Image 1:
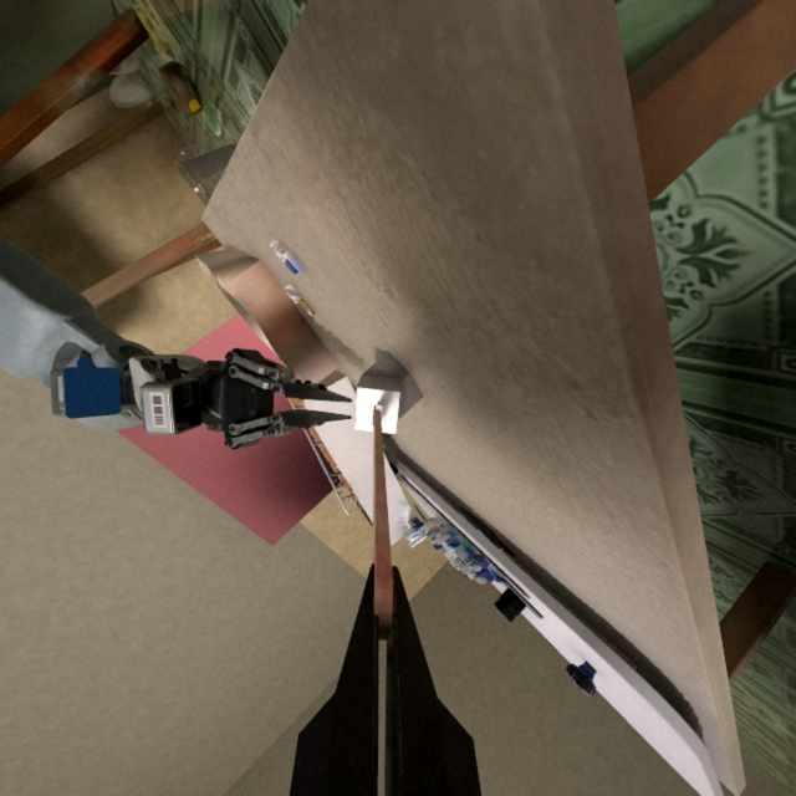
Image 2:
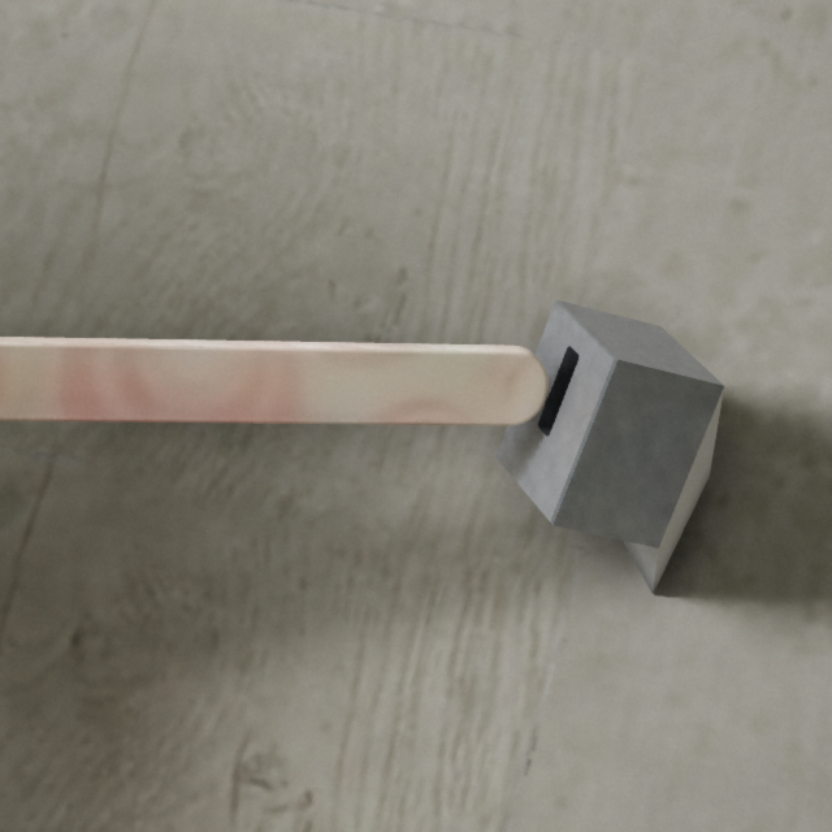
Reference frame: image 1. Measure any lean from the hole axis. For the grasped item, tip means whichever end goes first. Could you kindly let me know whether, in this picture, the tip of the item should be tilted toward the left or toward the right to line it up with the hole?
The tip should be tilted toward the right.

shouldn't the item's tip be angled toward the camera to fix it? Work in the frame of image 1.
yes

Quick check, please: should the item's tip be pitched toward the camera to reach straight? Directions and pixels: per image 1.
Yes

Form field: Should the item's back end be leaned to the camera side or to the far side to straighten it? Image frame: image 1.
The back end should be leaned 15° to the far side.
